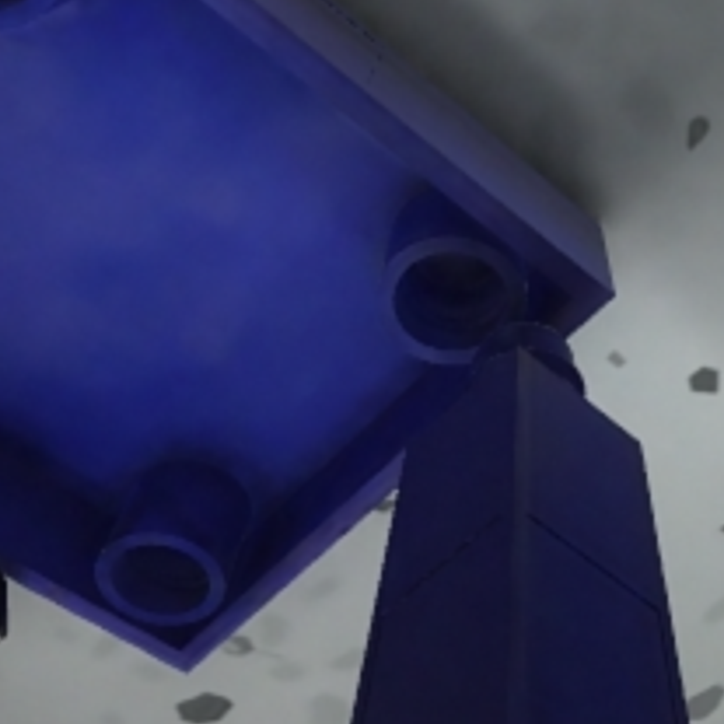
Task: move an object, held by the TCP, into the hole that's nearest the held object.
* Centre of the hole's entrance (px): (451, 302)
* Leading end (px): (524, 362)
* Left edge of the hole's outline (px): (392, 301)
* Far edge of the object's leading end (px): (522, 404)
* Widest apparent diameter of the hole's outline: 116 px
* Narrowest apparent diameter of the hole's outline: 97 px
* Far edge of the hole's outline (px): (450, 351)
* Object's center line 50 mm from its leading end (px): (521, 551)
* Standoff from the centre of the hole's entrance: 12 mm
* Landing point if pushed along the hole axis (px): (523, 329)
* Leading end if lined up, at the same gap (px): (447, 335)
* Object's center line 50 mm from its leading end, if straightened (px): (530, 562)

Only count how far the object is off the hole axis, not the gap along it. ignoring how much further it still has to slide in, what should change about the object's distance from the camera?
make it closer

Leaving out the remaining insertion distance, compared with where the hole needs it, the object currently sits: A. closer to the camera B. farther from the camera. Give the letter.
B

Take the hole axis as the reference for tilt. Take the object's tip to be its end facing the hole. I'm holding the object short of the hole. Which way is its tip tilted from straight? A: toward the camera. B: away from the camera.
B

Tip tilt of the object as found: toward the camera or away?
As found, the tip is tilted 2° away from the camera.

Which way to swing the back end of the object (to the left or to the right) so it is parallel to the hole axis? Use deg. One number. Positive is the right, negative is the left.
+2

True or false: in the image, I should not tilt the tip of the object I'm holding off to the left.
False
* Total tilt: 3°
